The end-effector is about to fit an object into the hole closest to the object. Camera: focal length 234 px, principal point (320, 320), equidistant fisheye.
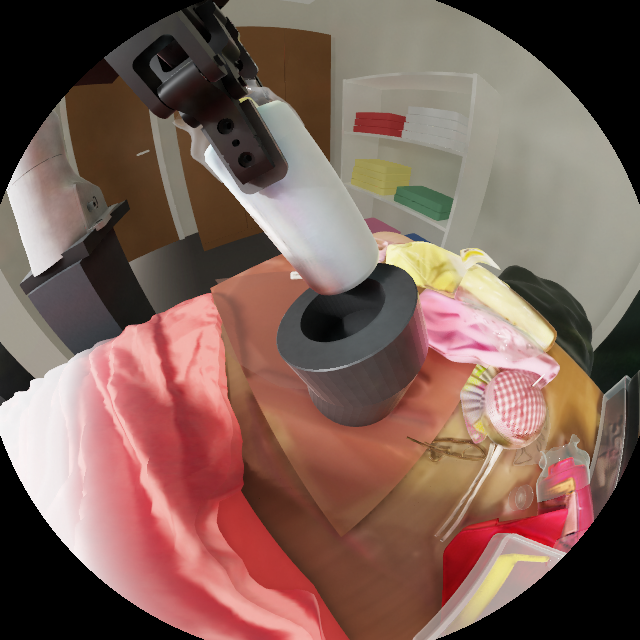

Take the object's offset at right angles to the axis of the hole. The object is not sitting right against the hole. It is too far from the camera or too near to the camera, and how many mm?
Too far from the camera, by 21 mm.

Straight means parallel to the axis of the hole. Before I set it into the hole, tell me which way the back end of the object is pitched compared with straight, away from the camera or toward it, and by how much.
Toward the camera by 8°

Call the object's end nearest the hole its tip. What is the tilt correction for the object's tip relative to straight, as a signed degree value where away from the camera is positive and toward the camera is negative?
-8°

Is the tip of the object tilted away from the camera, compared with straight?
Yes

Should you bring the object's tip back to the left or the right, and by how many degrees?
The left, 6°

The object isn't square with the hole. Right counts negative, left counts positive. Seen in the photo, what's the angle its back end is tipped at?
6°

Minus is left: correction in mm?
-14 mm

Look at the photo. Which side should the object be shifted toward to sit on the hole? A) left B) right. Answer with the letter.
A

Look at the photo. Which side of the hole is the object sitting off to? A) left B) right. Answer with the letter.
B
